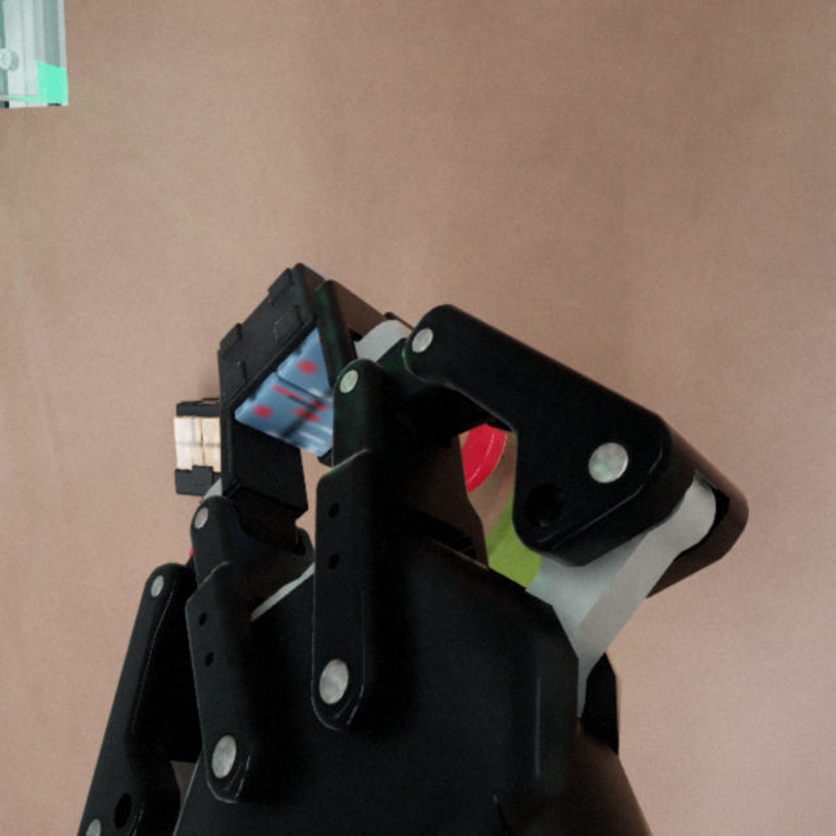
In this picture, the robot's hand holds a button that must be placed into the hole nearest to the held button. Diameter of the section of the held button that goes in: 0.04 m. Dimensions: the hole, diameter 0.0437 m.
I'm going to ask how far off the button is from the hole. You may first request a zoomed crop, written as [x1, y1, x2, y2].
[130, 280, 620, 770]
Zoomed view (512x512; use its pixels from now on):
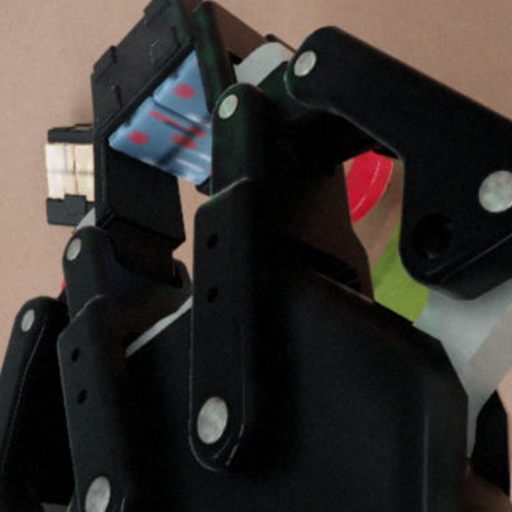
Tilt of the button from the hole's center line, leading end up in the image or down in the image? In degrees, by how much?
Up, 4 deg
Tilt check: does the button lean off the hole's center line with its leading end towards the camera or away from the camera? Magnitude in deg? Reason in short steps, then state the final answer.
If it were straight, the button would be seen about 64° from end-on
It's seen about 46° from end-on
Its tail end leans 64 - 46 = 18° towards the camera, so its leading end points away from the camera
Final answer: Away, 18 deg
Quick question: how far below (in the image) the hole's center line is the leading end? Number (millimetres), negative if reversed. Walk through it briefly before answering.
Leading end at (347, 172), hole at (343, 229)
Gap along the axis ≈ 9.4 mm
Pushed straight in, it lands at (369, 187)
Its miss has a component of 50.0 px up in the image
Scale that way ≈ 3.15 px/mm
Offset = 50.0 / 3.15 = 15.9 mm
Final answer: -15.9
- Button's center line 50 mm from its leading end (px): (229, 108)
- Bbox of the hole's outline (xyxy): [301, 169, 390, 293]
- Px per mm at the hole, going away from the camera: 1.5
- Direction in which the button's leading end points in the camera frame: [0.67, 0.37, 0.64]
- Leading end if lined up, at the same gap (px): (320, 216)
